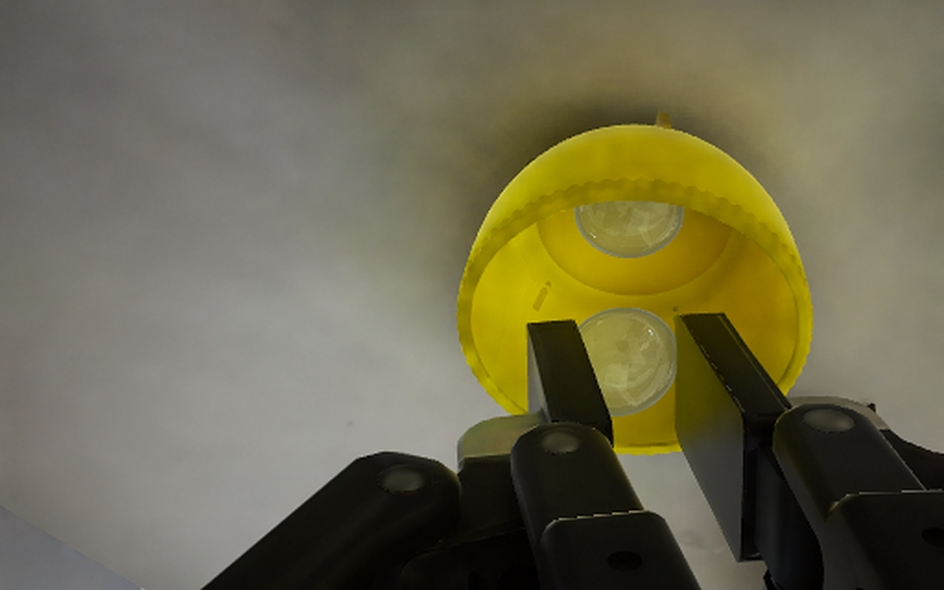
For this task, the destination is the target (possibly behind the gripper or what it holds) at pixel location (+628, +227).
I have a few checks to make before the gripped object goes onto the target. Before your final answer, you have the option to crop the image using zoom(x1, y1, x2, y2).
zoom(460, 140, 810, 490)
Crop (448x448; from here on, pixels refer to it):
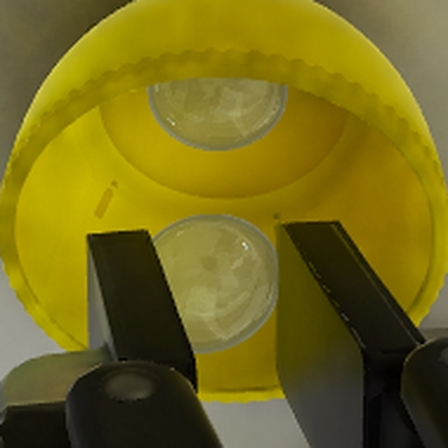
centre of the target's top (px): x=216, y=111
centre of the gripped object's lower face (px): x=201, y=272
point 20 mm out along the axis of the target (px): x=213, y=200
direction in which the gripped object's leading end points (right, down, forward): [-0.08, -0.56, 0.82]
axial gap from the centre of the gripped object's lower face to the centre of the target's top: 31 mm
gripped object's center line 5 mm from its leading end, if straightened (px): x=200, y=299
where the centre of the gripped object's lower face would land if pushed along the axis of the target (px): x=207, y=125
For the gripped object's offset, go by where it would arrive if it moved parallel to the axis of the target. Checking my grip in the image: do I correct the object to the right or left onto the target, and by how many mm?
Right, 1 mm
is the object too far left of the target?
yes
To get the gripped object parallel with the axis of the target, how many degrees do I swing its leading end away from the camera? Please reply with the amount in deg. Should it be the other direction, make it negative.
-4
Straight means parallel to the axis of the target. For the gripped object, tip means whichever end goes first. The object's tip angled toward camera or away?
away
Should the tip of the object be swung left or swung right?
It should be swung right.
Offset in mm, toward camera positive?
-3 mm
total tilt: 13 deg
